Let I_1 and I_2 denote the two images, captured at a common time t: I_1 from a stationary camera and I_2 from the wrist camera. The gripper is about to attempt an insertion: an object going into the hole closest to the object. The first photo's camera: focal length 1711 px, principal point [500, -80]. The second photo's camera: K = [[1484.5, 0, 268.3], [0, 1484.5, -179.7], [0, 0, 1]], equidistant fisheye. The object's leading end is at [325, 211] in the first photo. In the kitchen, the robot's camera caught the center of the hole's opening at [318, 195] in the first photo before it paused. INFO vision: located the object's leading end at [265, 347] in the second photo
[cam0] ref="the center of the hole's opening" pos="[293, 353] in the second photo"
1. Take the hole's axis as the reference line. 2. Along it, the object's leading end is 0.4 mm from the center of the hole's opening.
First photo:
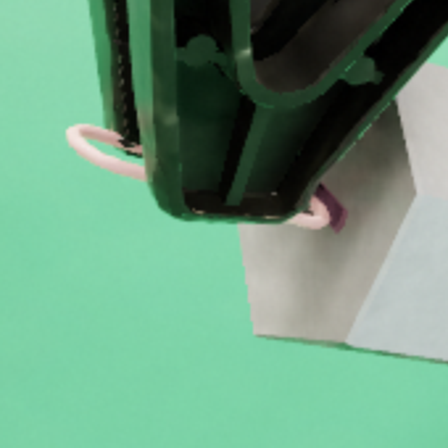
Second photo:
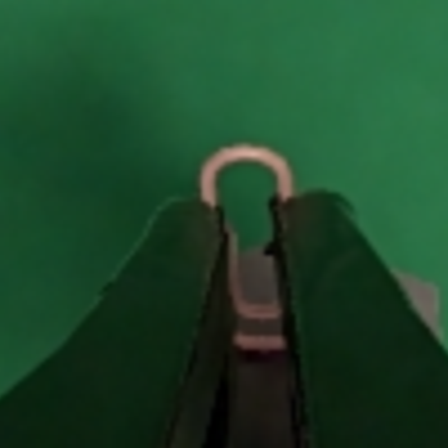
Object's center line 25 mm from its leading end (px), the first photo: [100, 145]
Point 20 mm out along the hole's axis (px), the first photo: [137, 157]
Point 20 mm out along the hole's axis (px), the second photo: [287, 206]
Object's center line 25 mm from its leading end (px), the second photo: [253, 174]
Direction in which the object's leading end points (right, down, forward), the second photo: [0.04, 0.81, 0.59]
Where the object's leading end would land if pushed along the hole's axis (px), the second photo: [265, 350]
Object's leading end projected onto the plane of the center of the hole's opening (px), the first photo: [328, 212]

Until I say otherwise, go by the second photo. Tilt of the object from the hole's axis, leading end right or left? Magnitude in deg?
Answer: 0°

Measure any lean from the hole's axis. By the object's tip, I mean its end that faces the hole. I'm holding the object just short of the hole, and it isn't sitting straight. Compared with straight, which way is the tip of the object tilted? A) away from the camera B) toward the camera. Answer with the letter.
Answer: A

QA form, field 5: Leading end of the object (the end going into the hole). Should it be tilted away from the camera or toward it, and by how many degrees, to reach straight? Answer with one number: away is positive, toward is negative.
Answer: -4°

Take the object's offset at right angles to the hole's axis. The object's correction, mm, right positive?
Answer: 2.6 mm

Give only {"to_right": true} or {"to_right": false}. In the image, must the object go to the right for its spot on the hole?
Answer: {"to_right": true}

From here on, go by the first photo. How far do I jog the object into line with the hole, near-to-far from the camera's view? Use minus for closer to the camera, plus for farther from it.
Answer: +2.2 mm

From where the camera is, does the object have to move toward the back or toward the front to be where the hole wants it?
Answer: back

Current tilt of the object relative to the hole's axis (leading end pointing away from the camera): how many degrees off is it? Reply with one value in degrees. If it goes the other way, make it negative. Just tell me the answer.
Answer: +2

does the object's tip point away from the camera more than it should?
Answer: yes

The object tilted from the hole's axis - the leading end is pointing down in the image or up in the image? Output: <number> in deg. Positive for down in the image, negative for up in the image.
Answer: +4
